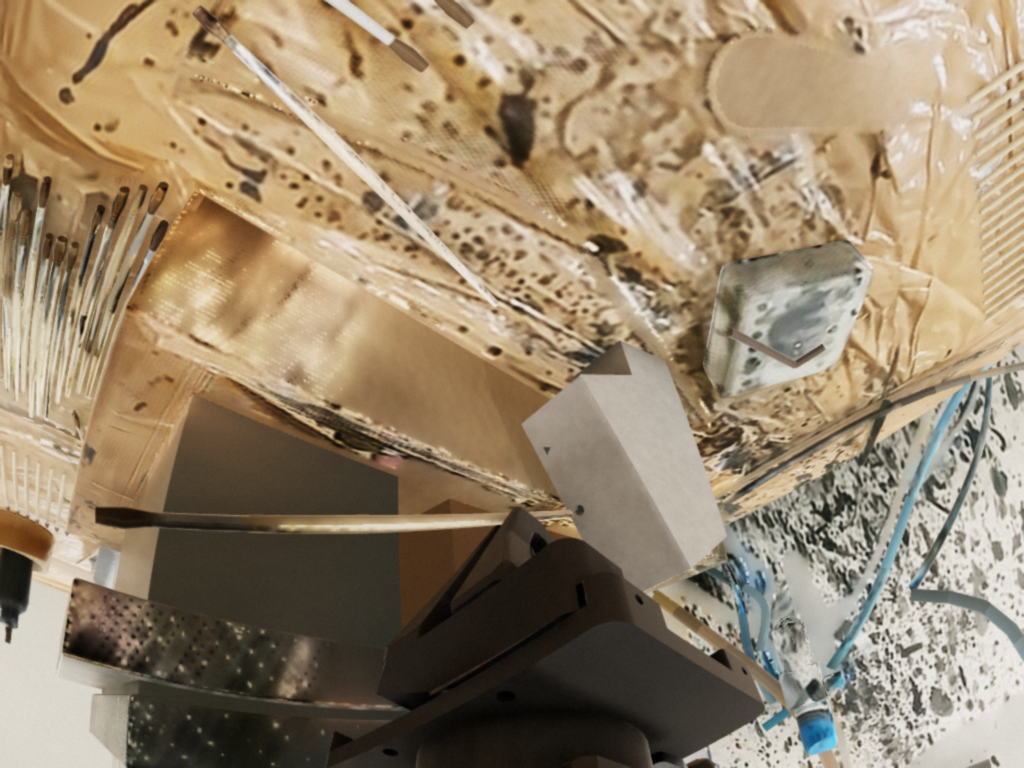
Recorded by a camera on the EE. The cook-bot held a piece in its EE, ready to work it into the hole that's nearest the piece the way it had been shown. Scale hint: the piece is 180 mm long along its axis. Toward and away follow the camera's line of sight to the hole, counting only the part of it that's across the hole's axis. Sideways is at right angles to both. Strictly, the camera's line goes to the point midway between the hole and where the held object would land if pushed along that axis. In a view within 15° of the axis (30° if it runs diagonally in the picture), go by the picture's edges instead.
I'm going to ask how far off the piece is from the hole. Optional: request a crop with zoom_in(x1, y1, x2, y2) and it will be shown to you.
zoom_in(530, 470, 630, 570)
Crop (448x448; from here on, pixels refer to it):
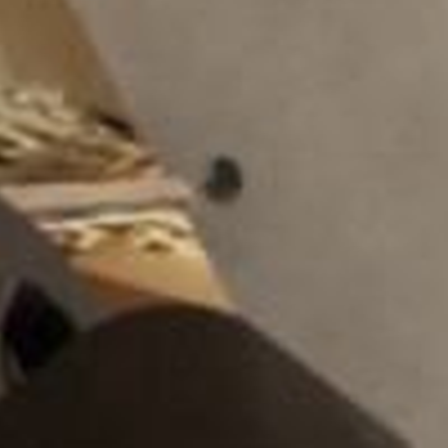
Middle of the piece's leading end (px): (184, 196)
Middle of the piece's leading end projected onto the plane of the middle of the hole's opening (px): (224, 180)
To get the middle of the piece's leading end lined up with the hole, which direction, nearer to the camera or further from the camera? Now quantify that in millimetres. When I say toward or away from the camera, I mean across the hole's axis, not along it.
Further, 0.4 mm
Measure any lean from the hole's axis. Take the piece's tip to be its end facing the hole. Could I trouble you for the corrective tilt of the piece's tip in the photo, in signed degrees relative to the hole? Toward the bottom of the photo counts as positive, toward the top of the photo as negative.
-10°
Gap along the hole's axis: 7.3 mm
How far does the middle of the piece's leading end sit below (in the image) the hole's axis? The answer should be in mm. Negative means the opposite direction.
0.2
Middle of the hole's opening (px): (221, 180)
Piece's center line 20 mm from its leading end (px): (46, 207)
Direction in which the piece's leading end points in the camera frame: [0.71, 0.13, 0.69]
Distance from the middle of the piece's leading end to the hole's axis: 0.4 mm
